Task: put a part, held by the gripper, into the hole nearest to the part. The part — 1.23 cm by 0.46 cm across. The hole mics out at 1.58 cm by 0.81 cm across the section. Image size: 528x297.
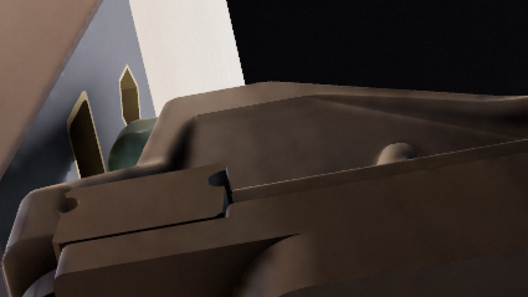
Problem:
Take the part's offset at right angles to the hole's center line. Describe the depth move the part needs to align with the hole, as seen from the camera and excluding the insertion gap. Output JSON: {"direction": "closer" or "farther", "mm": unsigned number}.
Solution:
{"direction": "closer", "mm": 3}
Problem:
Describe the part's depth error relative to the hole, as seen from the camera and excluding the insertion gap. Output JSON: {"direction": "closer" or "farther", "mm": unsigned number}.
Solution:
{"direction": "farther", "mm": 3}
